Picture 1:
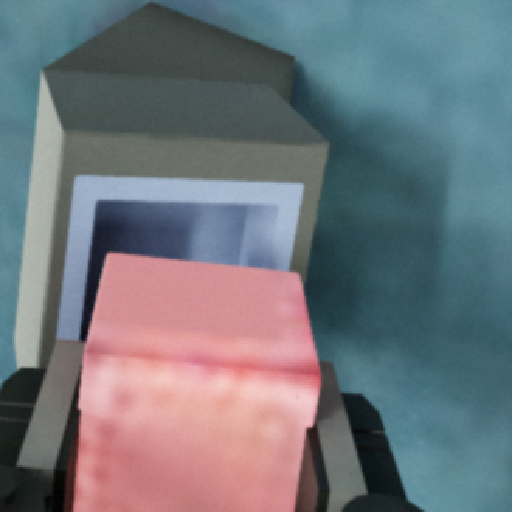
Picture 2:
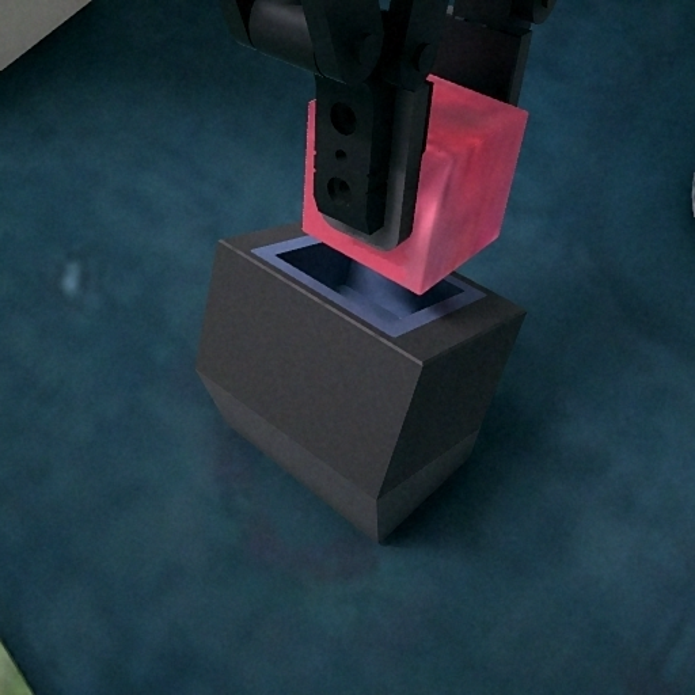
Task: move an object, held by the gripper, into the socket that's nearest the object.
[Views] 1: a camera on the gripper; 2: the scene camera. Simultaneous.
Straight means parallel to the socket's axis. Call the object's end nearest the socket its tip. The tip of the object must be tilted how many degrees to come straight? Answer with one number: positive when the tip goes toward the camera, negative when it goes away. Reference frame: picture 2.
+13°

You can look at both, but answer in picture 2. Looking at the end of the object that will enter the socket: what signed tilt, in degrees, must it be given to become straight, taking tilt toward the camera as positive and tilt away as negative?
13°

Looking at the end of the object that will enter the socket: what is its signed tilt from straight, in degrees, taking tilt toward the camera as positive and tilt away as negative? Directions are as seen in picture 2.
-13°

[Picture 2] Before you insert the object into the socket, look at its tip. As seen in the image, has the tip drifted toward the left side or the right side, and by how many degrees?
The right side, 7 degrees

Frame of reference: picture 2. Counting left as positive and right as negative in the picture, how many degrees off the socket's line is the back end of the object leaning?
7°

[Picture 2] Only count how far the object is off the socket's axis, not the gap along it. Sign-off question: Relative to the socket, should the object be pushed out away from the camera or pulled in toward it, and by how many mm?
Out away from the camera, 2.2 mm

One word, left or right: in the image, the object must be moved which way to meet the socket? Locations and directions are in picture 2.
left

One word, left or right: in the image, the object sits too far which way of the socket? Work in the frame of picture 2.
right

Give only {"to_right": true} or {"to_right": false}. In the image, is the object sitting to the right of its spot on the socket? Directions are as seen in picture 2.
{"to_right": true}
